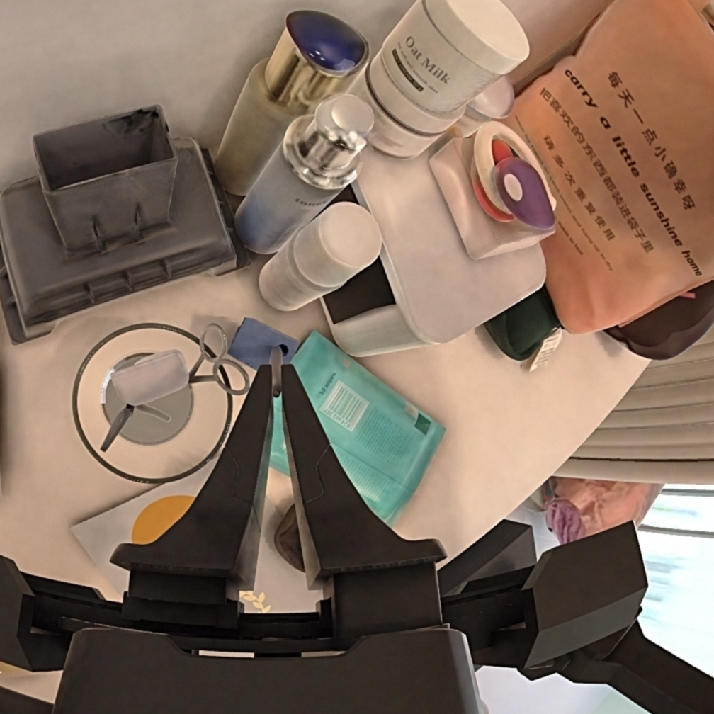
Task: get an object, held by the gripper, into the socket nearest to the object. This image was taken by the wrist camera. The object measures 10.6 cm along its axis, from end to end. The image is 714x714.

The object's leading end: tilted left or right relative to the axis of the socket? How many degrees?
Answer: Left, 4°
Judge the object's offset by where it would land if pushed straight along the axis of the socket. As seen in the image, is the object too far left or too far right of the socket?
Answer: Too far left
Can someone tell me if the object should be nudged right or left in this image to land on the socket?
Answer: It should be nudged right.
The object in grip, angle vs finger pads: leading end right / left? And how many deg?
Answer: 0°
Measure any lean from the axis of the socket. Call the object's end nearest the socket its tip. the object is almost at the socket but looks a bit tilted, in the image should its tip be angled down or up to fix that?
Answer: its tip should be angled down.
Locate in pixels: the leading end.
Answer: [276, 350]
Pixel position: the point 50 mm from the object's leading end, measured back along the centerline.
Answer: [276, 365]
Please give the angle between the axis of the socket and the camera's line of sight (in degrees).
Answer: 5°
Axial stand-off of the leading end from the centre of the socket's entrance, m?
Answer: Unclear from nearly end-on: probably 0.0000 to 0.0080 m. A side view would help.
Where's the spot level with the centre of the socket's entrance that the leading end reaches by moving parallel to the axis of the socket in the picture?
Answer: [277, 350]
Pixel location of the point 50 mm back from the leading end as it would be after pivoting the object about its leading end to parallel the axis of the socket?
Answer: [268, 357]
